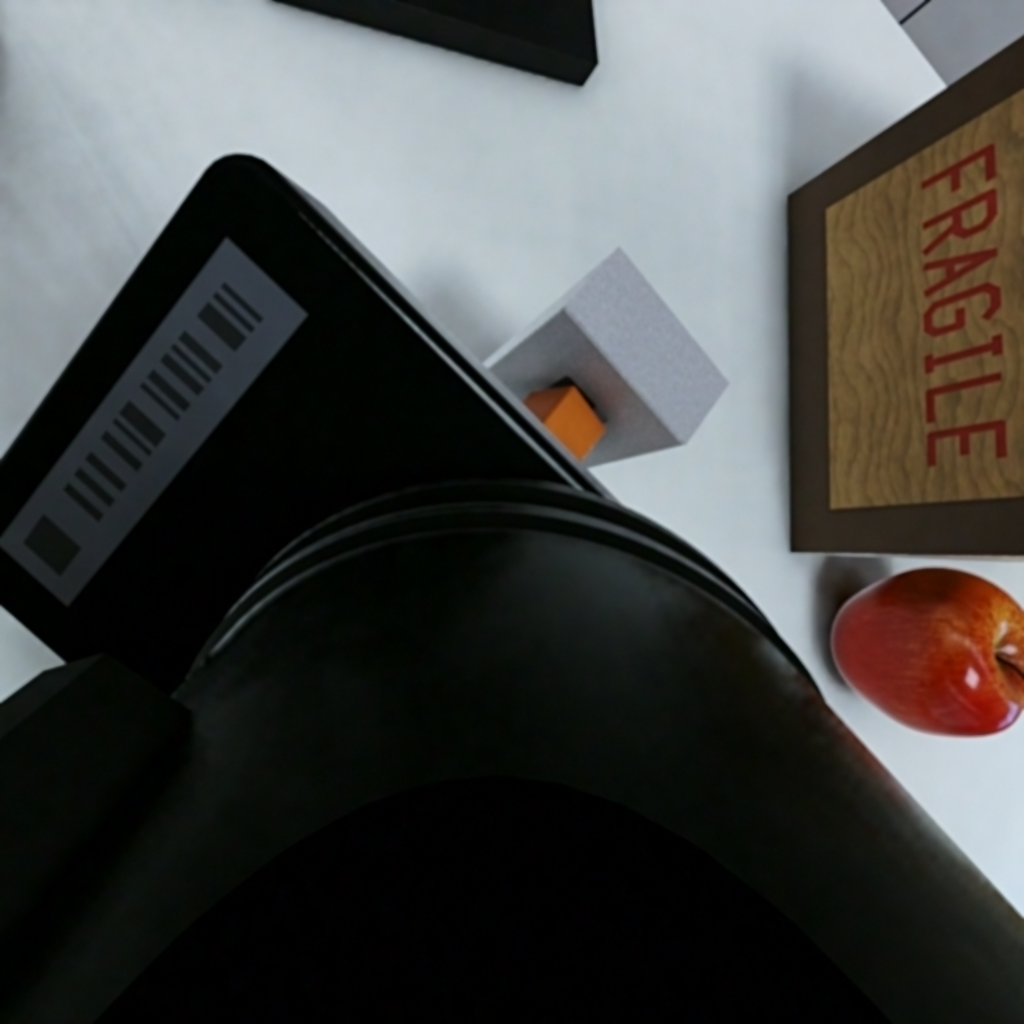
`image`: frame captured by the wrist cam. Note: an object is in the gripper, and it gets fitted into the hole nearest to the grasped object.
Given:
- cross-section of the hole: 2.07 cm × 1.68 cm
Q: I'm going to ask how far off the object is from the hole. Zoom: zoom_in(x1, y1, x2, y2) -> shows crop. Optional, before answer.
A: zoom_in(490, 320, 630, 460)
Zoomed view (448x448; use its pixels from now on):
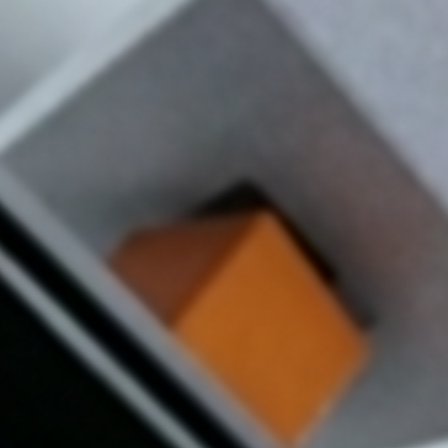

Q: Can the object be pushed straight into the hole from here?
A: No. Twist the object 12° anticlockwise, as seen from its tail end. Move the object 2.9 mm further from the camera. Then slide it straight in.

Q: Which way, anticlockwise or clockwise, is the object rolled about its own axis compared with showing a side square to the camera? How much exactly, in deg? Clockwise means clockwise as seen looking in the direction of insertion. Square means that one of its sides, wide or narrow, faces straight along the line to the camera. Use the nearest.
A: 26° clockwise
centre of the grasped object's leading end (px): (252, 285)
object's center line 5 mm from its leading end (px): (218, 326)
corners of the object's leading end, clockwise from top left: (132, 223), (272, 202), (379, 350), (234, 355)
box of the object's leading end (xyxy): [132, 202, 379, 355]
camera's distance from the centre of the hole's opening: 15.6 cm
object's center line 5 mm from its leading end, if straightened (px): (218, 325)
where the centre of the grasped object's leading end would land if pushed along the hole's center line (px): (267, 266)
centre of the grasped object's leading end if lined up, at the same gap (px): (240, 297)
